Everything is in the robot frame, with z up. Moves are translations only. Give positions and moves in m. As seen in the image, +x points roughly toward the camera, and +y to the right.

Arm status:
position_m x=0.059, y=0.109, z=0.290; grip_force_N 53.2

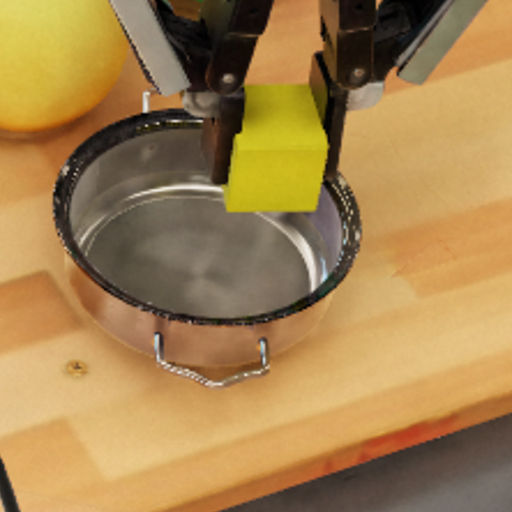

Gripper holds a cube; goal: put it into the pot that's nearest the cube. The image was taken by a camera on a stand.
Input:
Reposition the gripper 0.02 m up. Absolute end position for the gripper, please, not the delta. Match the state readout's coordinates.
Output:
x=0.059, y=0.109, z=0.310
